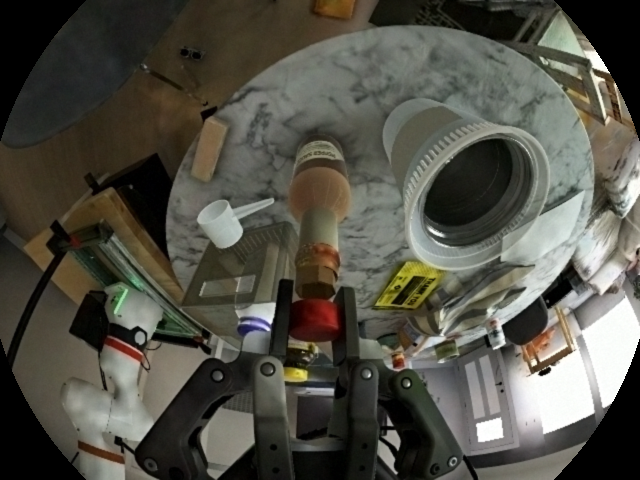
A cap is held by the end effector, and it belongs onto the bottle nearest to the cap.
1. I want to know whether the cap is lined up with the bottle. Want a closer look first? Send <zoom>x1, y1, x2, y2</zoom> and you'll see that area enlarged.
<zoom>250, 270, 350, 370</zoom>
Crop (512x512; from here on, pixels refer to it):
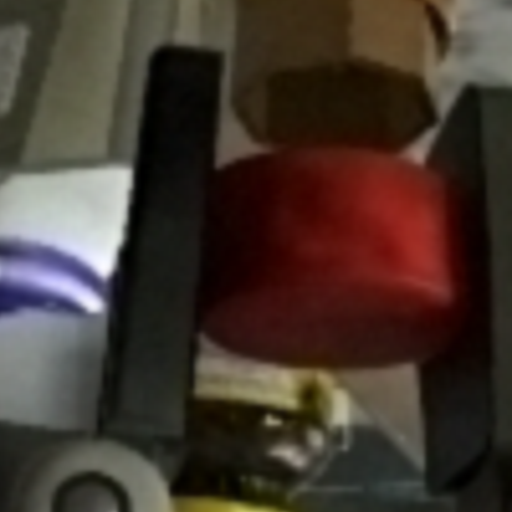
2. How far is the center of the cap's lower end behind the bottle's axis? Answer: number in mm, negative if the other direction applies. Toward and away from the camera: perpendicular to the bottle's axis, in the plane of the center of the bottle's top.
+2.7
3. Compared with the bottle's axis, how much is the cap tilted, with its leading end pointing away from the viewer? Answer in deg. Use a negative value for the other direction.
0
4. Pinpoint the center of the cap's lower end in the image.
(325, 207)
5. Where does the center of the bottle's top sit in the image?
(333, 112)
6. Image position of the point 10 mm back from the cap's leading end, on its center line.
(321, 301)
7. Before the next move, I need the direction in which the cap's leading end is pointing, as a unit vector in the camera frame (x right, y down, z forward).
[0.03, -0.70, 0.71]
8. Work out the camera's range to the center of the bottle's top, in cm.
11.9 cm
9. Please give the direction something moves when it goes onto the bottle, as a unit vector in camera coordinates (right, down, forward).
[0.02, -0.70, 0.71]
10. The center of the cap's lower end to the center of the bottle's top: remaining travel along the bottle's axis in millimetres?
9.4 mm
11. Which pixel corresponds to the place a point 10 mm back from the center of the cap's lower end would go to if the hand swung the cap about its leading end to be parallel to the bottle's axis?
(322, 301)
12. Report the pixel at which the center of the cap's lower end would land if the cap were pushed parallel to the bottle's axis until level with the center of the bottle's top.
(328, 126)
